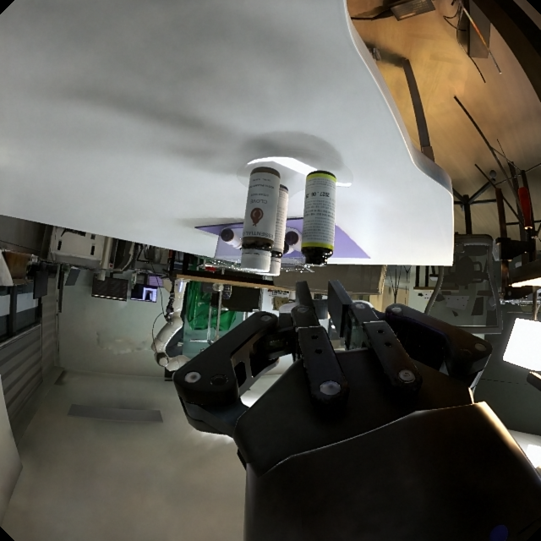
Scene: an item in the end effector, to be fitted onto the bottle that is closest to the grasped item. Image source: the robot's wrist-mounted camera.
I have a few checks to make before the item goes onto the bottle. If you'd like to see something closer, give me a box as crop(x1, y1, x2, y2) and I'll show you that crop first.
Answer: crop(260, 230, 360, 330)
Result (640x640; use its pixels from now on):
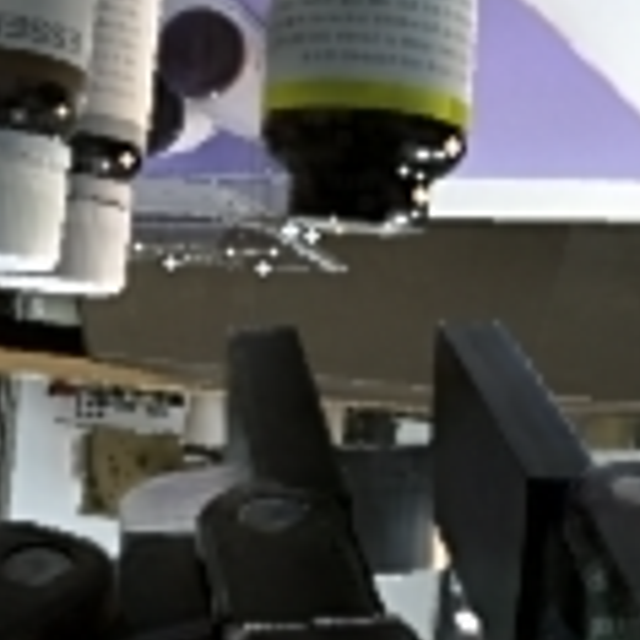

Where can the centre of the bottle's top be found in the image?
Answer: (356, 224)

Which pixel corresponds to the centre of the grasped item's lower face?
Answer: (351, 445)

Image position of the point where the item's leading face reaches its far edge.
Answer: (350, 444)

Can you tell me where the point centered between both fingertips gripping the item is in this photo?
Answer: (361, 415)

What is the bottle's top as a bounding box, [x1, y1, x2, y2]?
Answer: [285, 213, 427, 234]

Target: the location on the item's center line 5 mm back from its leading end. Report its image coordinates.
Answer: (352, 491)

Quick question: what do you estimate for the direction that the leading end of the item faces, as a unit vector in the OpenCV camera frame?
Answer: [-0.02, -0.99, 0.10]

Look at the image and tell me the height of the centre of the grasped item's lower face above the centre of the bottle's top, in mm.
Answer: 24.6 mm

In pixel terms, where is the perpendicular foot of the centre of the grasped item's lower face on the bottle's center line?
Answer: (336, 444)

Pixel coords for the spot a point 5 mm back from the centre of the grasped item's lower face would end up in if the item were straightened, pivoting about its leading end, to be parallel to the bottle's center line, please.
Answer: (346, 490)

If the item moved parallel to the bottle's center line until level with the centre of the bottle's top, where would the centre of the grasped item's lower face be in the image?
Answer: (370, 223)

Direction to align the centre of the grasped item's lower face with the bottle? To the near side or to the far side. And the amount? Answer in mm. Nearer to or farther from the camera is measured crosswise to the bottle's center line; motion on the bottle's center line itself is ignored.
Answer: Unclear from this view: somewhere between 12.0 mm to the near side and 9.0 mm to the far side. I'd look again from closer, or from another side.

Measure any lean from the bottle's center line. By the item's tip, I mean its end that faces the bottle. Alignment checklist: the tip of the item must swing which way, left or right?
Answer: right

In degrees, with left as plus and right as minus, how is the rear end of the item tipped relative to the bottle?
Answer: -7°

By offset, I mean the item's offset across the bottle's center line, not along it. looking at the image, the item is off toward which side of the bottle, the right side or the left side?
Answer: the right side

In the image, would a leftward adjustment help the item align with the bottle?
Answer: Yes

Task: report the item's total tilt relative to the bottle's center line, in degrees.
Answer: 7 degrees
